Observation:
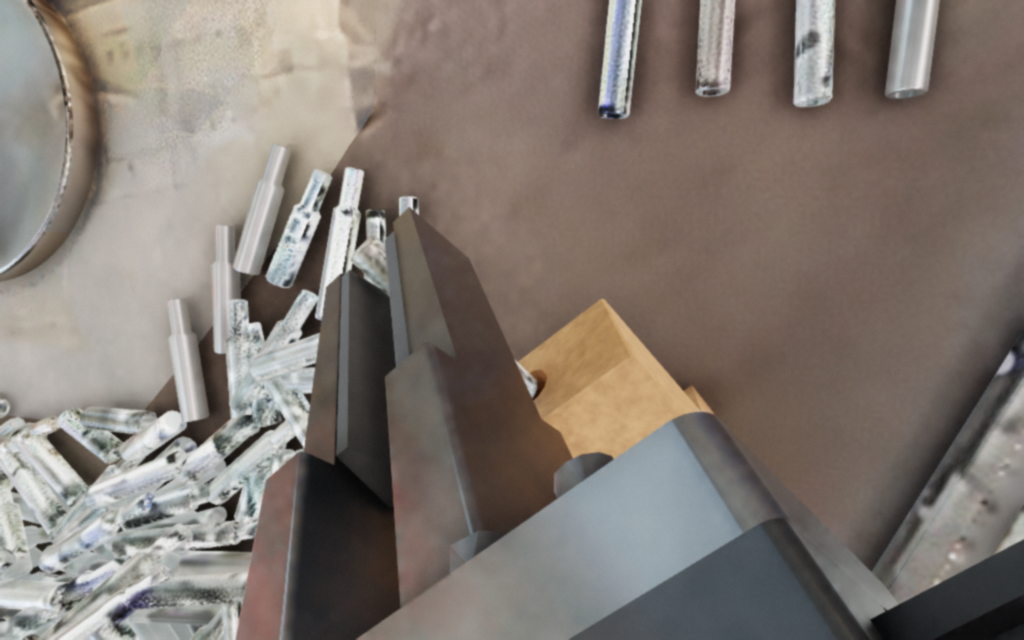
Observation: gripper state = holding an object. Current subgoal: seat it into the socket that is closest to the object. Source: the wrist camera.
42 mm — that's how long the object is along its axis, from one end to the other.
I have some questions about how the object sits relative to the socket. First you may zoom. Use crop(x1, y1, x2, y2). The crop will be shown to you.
crop(460, 330, 580, 450)
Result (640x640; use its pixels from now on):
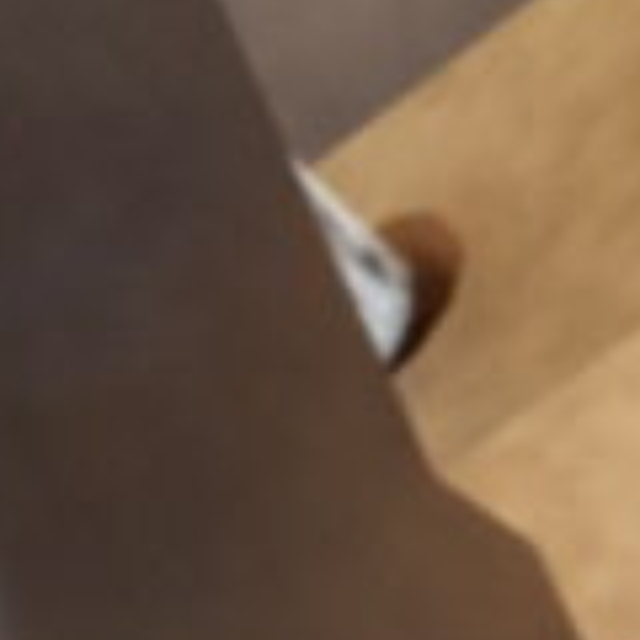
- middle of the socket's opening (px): (363, 312)
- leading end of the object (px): (329, 361)
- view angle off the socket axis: 60°
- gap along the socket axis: 1.2 mm
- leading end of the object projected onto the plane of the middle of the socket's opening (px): (349, 379)
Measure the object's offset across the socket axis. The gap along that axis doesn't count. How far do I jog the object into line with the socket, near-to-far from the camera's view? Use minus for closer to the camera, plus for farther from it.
+2.7 mm
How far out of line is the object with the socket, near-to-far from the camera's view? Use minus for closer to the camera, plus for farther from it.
-2.7 mm
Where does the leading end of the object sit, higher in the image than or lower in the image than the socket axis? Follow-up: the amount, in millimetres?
lower, 2.2 mm
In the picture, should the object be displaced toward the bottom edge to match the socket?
No
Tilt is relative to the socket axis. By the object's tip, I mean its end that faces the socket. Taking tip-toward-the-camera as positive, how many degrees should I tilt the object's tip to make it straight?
-6 degrees
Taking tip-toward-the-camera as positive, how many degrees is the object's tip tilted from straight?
6 degrees
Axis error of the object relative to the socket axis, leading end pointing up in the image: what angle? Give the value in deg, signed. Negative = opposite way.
0
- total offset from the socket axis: 3.4 mm
